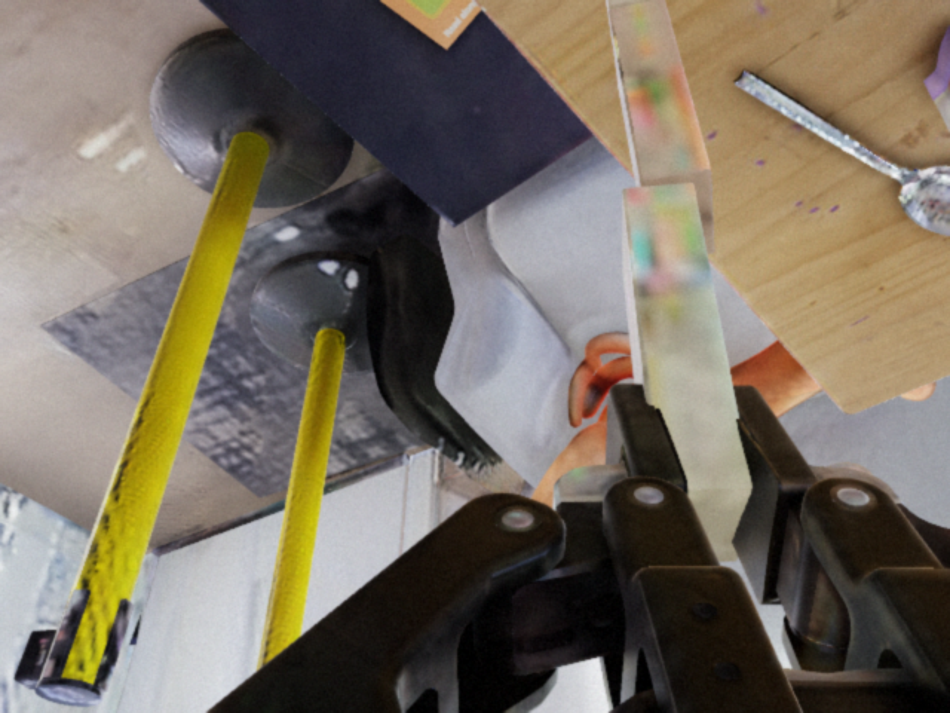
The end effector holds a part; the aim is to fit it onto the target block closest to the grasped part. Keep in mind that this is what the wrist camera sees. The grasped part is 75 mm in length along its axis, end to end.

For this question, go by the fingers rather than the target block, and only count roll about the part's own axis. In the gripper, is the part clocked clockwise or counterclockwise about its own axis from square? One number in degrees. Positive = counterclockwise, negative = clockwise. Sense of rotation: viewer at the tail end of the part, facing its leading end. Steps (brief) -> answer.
Across its leading end, its midline runs from (622, 231) to (690, 225)
Square in the fingers, that would run from (622, 227) to (690, 229)
So it's rolled about 7° counterclockwise
Final answer: 7

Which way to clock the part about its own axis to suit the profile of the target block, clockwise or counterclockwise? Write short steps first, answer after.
Across its leading end, its midline runs from (622, 231) to (690, 225)
Matched to the target block, that would run from (622, 233) to (690, 223)
So it's rolled about 6° clockwise
Final answer: counterclockwise

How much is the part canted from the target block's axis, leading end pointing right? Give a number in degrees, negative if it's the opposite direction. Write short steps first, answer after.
Leading end at (656, 228)
50 mm back along its center line: (683, 408)
If it were straight, that would be at (688, 406)
The difference has a component of 5.1 px left
At about 5.52 px/mm, that's 5.1 / 5.52 = 0.9 mm
Its tail end leans asin(0.9 / 50) = 1° that way, so its leading end points right
Final answer: 1
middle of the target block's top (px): (679, 219)
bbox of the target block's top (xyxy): [639, 168, 715, 265]
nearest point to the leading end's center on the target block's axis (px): (680, 225)
